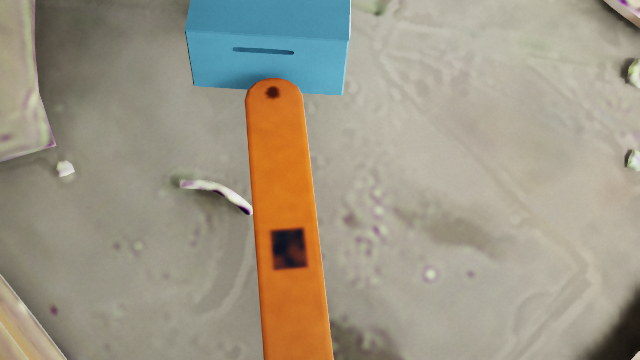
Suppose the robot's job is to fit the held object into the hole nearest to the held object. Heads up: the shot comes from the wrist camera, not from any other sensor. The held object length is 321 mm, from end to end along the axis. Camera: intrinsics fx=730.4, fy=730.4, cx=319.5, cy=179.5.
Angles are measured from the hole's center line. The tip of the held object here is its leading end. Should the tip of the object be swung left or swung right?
It should be swung right.

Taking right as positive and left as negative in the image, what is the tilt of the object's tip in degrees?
-9°
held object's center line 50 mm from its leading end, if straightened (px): (253, 253)
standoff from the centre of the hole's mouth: 1.4 mm
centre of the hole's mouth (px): (262, 50)

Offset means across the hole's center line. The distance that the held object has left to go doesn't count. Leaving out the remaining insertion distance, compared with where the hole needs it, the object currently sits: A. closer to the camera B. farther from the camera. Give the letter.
B

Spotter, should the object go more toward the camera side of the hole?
Yes
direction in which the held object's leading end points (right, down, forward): [-0.11, -0.88, 0.46]

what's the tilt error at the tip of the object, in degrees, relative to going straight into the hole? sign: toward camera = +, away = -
+3°
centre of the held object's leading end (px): (271, 78)

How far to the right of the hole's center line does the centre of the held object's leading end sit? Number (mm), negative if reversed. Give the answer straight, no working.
3.0

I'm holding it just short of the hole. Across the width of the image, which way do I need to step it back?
To the left.
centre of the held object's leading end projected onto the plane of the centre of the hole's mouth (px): (272, 74)
